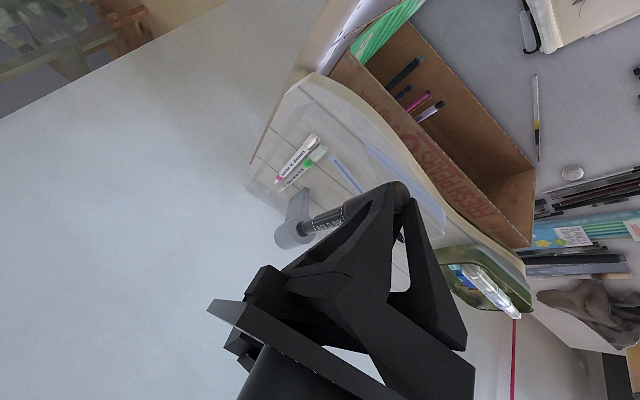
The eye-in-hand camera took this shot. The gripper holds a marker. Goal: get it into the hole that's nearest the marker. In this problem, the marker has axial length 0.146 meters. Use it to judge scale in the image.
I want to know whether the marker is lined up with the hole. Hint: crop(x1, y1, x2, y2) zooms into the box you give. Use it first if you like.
crop(260, 170, 360, 270)
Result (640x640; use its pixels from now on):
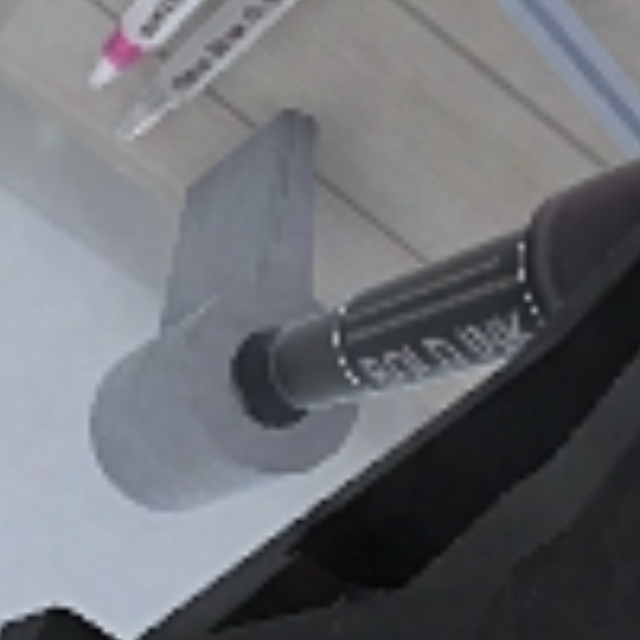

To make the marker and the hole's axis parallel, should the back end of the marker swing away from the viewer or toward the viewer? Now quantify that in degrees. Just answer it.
Away, 4.1°

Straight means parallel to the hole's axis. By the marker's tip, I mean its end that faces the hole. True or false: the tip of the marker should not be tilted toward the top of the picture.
True

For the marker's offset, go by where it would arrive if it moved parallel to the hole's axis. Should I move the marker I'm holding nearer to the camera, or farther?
I should move it farther.

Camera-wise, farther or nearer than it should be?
Nearer
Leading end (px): [299, 366]
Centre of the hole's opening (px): [275, 377]
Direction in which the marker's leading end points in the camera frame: [-0.43, 0.23, 0.87]
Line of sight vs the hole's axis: 26.9°

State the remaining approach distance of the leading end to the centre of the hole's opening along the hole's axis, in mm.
Can't tell exactly from this far: probably 0 to 22 mm. A closer look would help.
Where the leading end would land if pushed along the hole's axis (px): [261, 384]
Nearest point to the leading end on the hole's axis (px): [313, 359]
